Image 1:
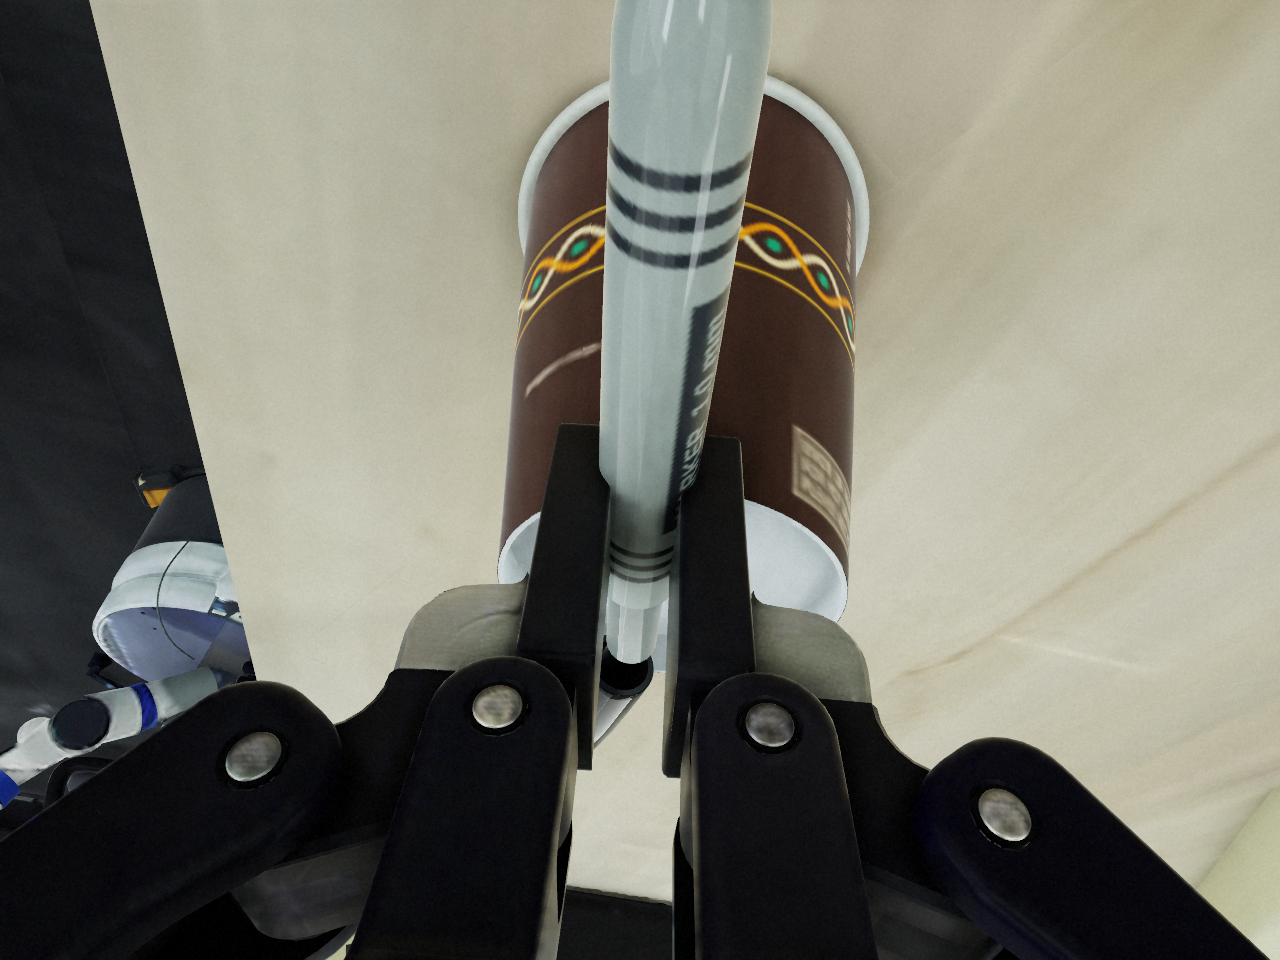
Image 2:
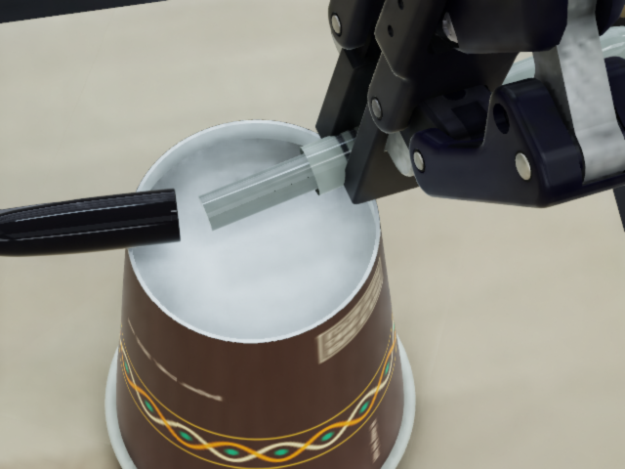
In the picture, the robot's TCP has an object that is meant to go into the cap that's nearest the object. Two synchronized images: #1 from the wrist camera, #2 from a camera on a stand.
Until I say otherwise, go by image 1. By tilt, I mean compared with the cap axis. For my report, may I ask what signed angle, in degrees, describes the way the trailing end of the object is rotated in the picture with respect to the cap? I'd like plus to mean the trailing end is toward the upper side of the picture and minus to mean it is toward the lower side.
-4.3°
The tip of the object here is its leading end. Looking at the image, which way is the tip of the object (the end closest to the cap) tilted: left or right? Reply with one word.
right
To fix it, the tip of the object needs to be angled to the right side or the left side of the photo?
It needs to be angled to the left side.
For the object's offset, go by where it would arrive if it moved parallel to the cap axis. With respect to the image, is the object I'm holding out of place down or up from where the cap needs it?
up
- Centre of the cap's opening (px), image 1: (621, 663)
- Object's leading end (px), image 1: (631, 639)
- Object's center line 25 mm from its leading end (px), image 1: (637, 576)
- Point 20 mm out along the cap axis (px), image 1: (656, 613)
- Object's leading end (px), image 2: (205, 213)
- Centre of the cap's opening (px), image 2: (178, 214)
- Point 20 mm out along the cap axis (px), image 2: (262, 205)
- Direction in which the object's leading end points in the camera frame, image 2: [-0.92, 0.38, -0.10]
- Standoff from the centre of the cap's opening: 6.5 mm
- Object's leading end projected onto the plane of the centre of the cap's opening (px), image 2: (178, 217)
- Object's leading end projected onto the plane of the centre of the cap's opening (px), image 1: (621, 655)
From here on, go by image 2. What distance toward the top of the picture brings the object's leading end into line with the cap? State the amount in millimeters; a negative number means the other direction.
+0.5
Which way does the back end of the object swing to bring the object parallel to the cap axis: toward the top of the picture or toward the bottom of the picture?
Down
